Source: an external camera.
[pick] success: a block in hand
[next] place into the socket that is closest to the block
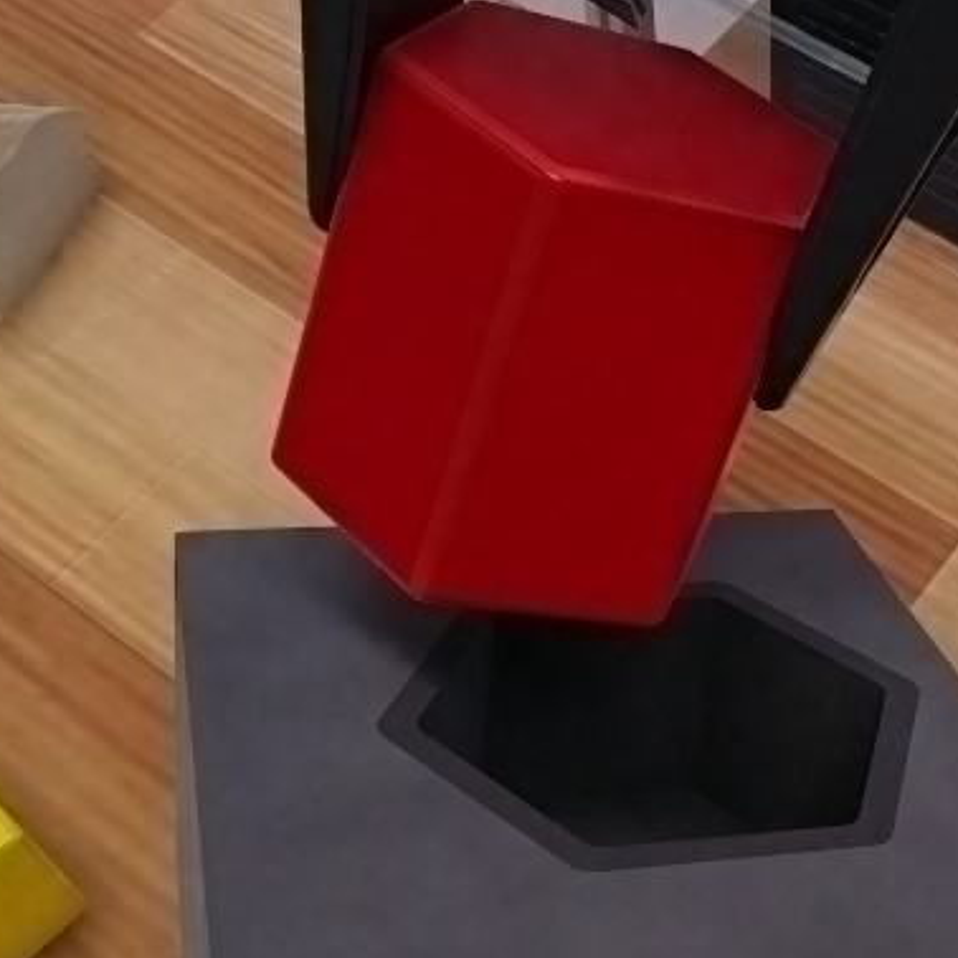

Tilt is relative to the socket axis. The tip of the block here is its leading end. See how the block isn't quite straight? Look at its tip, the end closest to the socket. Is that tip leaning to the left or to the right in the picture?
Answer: Left
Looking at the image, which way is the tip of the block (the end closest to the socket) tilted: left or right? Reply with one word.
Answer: left
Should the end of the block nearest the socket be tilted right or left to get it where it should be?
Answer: right
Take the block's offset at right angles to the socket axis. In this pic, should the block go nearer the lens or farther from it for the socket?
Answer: Nearer
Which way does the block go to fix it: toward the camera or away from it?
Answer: Toward the camera, 7.2 mm.
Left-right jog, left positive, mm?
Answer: -16.7 mm
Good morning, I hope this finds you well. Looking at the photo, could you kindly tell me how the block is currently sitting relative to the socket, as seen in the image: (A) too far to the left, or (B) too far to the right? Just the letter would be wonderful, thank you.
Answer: A
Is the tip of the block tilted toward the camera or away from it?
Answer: away
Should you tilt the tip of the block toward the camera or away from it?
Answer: toward
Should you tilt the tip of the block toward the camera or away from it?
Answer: toward
